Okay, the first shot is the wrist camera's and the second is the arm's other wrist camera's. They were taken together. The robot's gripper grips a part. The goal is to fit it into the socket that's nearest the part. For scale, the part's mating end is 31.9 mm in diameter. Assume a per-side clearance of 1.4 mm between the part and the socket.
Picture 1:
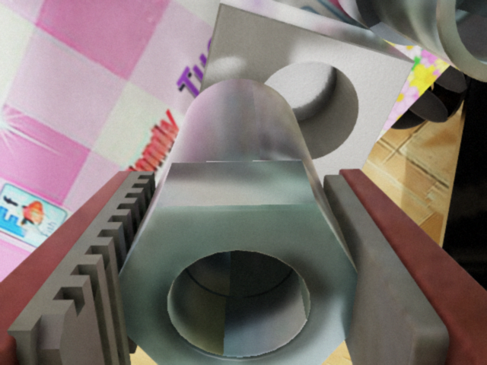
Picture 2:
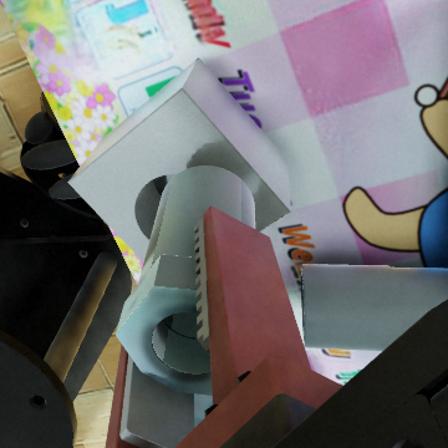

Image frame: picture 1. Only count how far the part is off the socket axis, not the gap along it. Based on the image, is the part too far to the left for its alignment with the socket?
Yes

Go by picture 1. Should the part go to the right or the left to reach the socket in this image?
The right

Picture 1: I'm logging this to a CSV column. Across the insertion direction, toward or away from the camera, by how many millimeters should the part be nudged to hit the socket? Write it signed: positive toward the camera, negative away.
-6.8

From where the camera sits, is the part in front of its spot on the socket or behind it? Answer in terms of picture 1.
in front

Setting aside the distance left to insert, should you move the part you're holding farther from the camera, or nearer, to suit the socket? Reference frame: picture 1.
Farther

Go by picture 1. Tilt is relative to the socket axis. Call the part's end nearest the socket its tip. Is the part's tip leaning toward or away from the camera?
It's leaning away from the camera.

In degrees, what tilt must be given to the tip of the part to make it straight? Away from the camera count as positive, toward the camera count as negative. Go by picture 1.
-4°
